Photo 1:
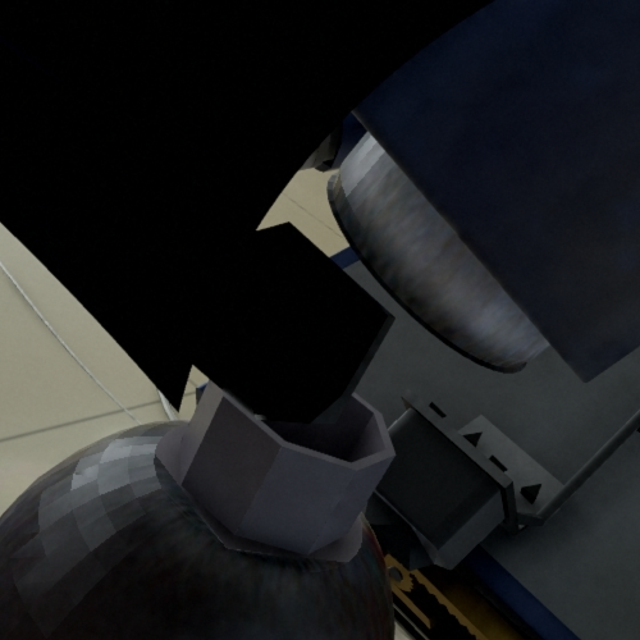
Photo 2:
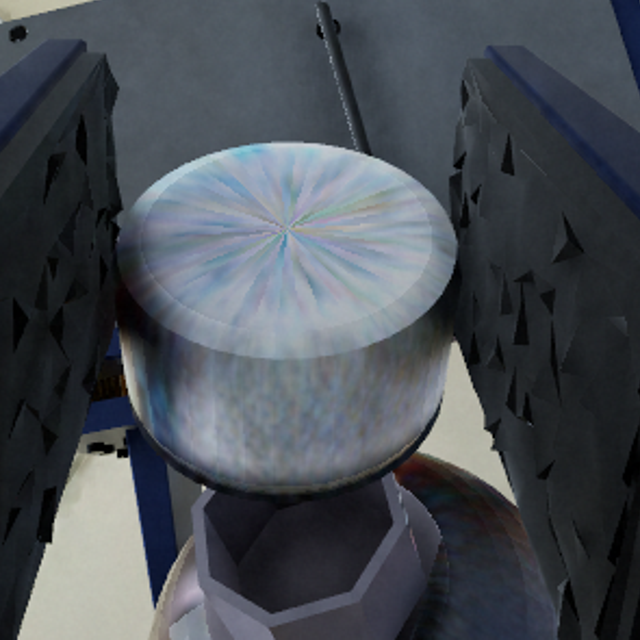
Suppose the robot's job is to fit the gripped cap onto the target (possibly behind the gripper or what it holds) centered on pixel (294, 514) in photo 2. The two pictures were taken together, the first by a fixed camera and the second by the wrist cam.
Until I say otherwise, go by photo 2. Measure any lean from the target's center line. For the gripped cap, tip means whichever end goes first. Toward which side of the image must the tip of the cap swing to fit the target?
Right
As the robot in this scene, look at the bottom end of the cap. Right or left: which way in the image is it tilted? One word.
left
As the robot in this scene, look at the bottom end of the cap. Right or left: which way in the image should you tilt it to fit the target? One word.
right
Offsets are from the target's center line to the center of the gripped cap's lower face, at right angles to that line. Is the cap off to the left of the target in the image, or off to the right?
It's off to the right.
